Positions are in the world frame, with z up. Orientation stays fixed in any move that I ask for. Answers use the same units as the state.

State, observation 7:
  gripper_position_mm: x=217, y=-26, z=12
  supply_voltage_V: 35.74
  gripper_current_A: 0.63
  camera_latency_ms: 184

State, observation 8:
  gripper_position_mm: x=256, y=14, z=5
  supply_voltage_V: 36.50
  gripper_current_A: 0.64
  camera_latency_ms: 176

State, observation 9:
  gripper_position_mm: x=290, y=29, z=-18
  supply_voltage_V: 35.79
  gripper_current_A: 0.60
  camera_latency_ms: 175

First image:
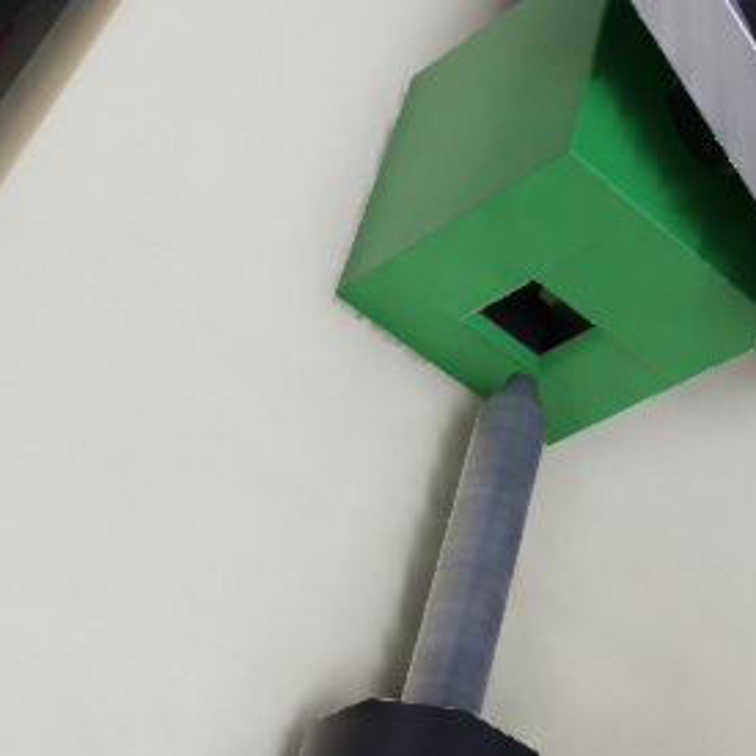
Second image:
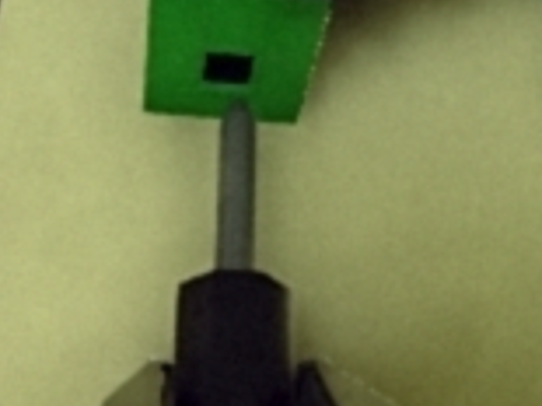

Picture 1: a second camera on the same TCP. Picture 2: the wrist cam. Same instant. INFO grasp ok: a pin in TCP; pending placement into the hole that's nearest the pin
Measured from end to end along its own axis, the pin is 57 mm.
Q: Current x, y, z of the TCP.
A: x=290, y=29, z=-18
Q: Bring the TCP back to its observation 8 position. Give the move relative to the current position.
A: x=-34, y=-15, z=23
